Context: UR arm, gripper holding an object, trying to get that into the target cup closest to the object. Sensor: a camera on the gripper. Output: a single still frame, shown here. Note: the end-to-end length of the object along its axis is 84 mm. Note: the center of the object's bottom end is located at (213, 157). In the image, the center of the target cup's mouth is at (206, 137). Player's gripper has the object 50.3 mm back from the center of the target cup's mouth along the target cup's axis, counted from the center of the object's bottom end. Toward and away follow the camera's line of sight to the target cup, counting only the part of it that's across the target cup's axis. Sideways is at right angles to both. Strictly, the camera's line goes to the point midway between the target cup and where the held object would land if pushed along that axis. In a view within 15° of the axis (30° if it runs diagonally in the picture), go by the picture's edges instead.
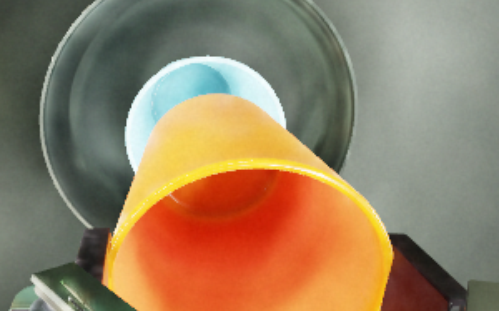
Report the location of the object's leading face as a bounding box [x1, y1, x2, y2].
[145, 92, 282, 216]

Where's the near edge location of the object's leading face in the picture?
(187, 97)

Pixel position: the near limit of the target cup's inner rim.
(176, 68)

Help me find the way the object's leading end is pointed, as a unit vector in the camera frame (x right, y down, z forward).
[-0.01, -0.42, 0.91]

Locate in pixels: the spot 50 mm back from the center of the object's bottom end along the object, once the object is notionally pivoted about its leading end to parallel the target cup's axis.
(233, 204)

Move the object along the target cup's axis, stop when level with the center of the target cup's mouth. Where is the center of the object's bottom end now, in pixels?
(200, 126)

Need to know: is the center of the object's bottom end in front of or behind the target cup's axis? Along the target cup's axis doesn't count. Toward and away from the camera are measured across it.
in front

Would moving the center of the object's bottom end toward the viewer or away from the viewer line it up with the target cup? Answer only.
away

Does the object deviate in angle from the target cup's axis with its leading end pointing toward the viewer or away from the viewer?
toward

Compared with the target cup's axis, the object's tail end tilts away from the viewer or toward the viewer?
away

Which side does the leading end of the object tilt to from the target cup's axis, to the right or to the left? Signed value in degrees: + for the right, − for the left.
3.8

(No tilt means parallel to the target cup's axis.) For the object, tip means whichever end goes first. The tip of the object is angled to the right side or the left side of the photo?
It is angled to the right side.
